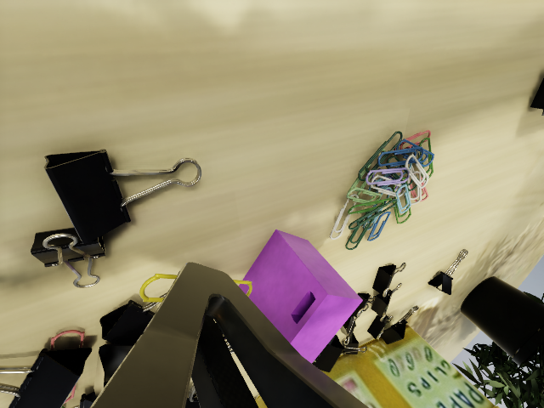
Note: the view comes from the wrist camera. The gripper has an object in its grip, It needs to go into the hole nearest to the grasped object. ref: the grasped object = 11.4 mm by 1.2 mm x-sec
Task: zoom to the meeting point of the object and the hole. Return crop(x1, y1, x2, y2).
crop(230, 240, 340, 350)
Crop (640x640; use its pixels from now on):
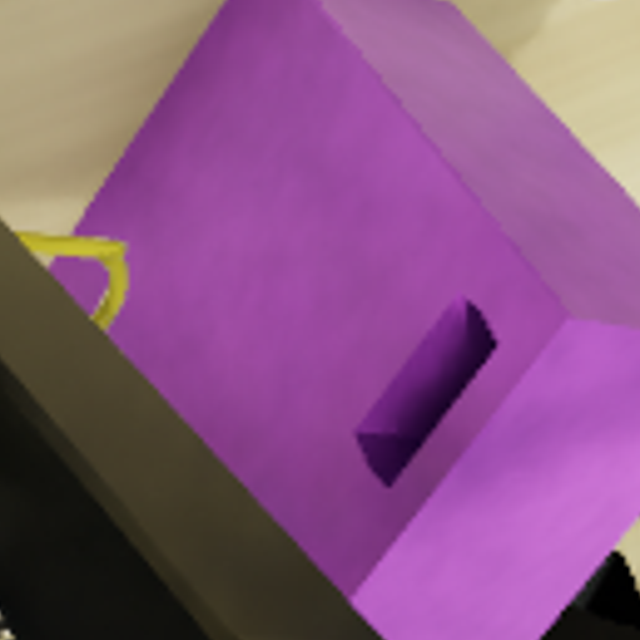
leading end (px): (114, 312)
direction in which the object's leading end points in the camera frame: [0.67, 0.27, 0.69]
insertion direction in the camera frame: [0.73, 0.31, 0.60]
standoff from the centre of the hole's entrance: 28.1 mm
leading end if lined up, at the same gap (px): (131, 358)
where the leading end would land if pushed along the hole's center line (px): (402, 349)
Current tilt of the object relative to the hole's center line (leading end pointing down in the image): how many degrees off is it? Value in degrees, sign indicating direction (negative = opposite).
-4
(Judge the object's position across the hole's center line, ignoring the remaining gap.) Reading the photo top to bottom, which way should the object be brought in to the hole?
Toward the bottom
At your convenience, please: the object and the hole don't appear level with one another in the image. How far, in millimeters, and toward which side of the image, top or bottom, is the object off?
Toward the top, 2.7 mm
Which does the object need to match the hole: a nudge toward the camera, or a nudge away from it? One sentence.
It needs a nudge toward the camera.
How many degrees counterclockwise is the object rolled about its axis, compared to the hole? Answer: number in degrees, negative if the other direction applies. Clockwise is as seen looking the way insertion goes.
+3
